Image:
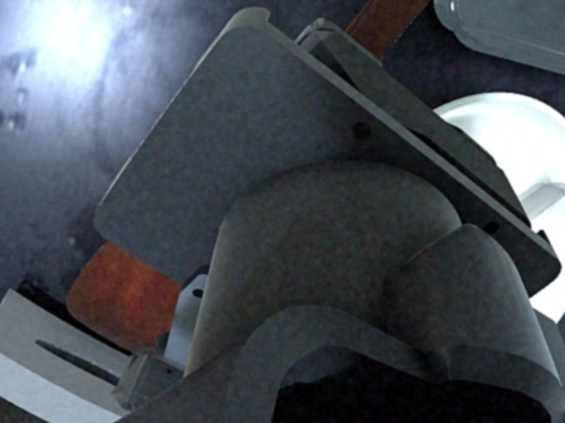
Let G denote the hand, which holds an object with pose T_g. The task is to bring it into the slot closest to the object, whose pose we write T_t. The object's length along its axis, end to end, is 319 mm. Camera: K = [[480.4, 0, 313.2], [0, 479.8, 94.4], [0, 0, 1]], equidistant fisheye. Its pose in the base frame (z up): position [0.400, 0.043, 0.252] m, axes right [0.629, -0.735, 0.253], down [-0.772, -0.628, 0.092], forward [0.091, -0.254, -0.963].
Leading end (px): (117, 344)
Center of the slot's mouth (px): (100, 371)
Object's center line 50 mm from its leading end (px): (162, 290)
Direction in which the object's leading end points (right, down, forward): [-0.63, 0.77, 0.14]
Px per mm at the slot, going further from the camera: 1.4
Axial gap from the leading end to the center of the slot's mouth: 19.1 mm
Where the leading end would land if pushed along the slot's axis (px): (104, 359)
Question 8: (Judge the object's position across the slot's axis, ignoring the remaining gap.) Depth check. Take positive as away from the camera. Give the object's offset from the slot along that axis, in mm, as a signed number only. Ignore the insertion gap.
+8.7
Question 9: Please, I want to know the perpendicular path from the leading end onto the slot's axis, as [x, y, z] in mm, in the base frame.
[-2.8, 0.0, 8.5]
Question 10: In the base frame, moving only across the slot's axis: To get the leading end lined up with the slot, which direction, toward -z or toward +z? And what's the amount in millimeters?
+z, 8.5 mm
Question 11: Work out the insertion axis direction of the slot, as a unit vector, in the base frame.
[-0.95, -0.07, -0.31]
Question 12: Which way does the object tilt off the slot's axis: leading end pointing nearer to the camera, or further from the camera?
Nearer
